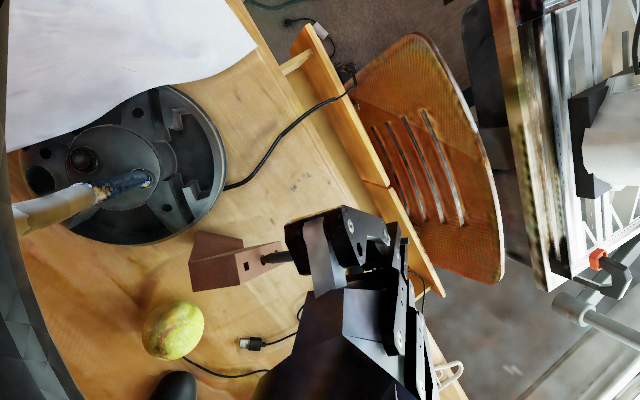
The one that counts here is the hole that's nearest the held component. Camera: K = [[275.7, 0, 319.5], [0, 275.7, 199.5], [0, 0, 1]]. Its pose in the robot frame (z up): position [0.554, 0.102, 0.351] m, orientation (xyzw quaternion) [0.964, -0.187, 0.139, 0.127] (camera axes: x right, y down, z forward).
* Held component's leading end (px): (262, 259)
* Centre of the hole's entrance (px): (263, 260)
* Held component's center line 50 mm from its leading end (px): (303, 254)
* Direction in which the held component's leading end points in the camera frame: [-0.83, 0.21, 0.52]
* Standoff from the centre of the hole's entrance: 1.1 mm
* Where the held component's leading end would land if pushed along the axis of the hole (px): (261, 259)
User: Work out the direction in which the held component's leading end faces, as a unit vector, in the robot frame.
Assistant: [-0.71, -0.07, -0.71]
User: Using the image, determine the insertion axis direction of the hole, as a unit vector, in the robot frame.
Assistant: [-0.85, 0.02, -0.52]
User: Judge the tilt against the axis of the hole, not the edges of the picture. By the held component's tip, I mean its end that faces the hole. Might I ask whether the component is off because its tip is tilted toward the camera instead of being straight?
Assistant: No
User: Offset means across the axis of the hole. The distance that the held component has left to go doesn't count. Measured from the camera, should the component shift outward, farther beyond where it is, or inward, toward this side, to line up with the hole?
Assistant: Outward
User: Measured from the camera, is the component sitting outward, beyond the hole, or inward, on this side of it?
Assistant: Inward
